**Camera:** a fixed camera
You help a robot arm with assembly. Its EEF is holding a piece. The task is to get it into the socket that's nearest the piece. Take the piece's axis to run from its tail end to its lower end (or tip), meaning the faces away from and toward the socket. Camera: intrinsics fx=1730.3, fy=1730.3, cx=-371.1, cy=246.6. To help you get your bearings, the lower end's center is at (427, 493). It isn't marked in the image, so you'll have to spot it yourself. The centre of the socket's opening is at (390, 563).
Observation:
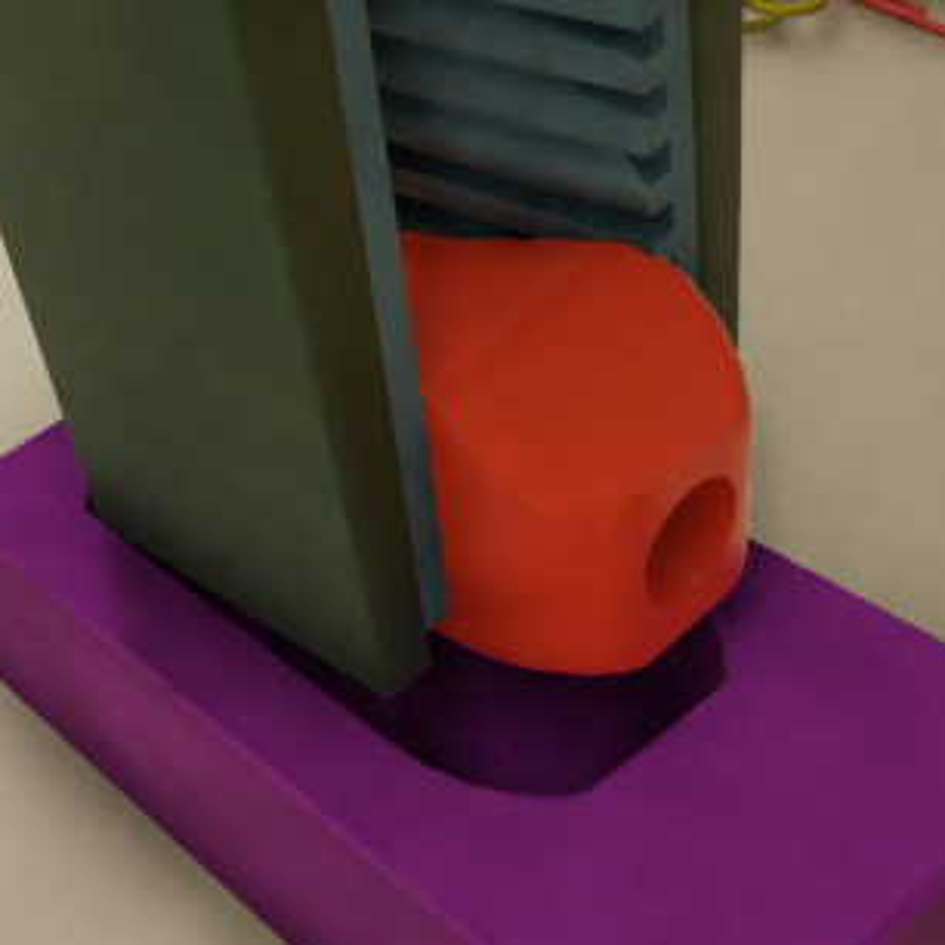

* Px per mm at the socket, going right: 17.0
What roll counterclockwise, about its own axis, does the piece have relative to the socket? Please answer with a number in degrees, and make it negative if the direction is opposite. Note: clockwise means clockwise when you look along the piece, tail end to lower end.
3
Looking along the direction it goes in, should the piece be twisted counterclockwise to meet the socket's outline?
No.
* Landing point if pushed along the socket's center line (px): (427, 515)
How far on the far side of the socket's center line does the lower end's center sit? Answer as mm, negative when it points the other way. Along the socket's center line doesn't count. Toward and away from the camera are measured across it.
4.5
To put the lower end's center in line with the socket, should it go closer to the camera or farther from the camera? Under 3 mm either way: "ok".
Closer
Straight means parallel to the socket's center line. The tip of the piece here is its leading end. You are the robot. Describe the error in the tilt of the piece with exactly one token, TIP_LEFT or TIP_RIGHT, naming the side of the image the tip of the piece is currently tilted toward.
TIP_RIGHT
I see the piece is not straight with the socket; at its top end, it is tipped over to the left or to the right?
It is tipped to the left.
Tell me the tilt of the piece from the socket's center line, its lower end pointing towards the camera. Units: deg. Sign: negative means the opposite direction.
0
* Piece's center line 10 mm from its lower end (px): (416, 376)
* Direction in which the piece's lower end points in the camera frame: [0.31, 0.80, 0.51]
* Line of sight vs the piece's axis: 46°
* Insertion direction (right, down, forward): [0.25, 0.80, 0.54]
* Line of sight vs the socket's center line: 44°
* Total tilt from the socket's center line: 4°
